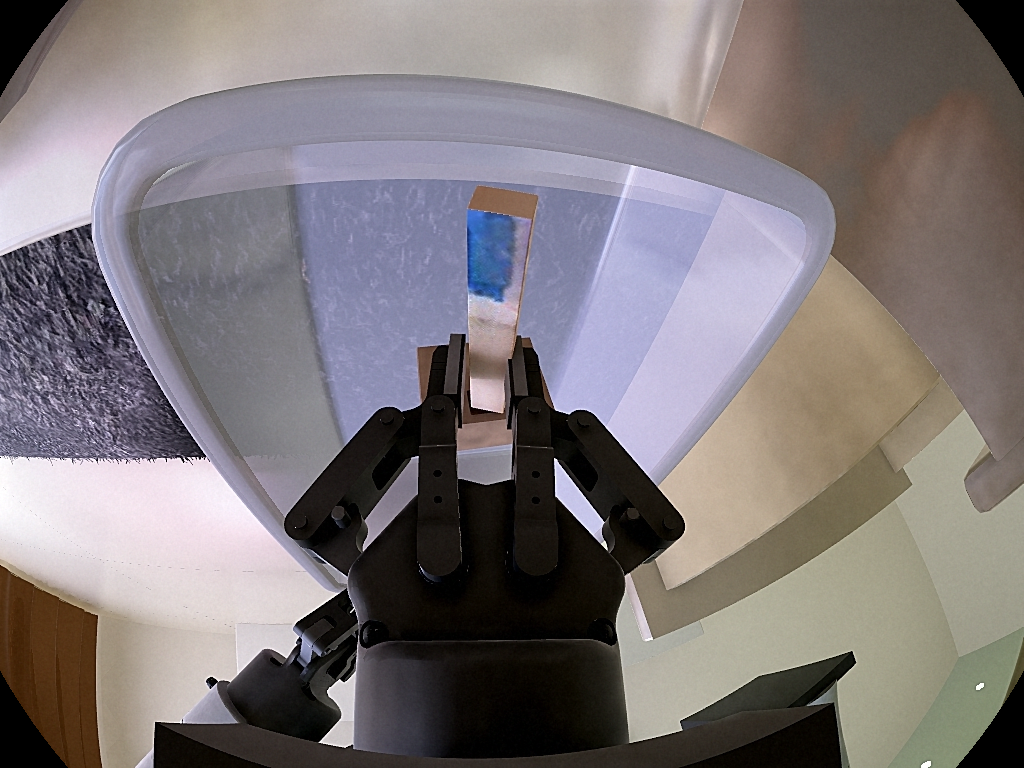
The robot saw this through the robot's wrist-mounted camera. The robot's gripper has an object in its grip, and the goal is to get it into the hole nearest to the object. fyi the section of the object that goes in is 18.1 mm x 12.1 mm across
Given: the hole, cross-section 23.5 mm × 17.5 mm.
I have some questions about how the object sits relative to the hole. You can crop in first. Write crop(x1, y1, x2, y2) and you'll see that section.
crop(400, 290, 560, 450)
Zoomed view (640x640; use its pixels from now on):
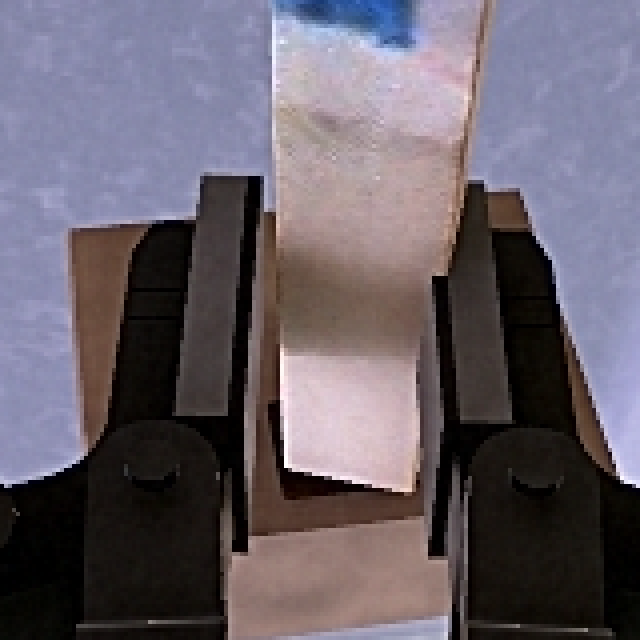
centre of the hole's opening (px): (357, 440)
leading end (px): (356, 443)
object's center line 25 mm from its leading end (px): (363, 359)
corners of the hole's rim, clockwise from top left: (265, 402), (427, 384), (453, 480), (283, 500)
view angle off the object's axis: 24°
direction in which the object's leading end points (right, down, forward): [-0.08, 0.45, 0.89]
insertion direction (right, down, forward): [-0.08, 0.66, 0.75]
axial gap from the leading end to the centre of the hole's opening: 3 mm
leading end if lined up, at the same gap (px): (358, 427)
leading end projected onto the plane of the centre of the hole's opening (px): (355, 456)
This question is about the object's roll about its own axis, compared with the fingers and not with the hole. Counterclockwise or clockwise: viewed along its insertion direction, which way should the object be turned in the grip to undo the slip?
It should be turned counterclockwise in the grip.
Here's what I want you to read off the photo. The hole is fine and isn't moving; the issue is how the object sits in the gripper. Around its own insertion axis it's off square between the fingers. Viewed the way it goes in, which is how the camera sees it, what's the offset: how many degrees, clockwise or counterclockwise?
11 degrees clockwise
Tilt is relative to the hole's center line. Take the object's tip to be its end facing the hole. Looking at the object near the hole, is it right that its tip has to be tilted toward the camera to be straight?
Yes
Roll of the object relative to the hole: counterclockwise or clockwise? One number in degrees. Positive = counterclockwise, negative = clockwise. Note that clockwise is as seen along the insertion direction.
-21
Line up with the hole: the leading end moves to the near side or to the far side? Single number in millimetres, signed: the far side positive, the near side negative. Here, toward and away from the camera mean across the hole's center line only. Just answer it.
3
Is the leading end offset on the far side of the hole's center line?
no
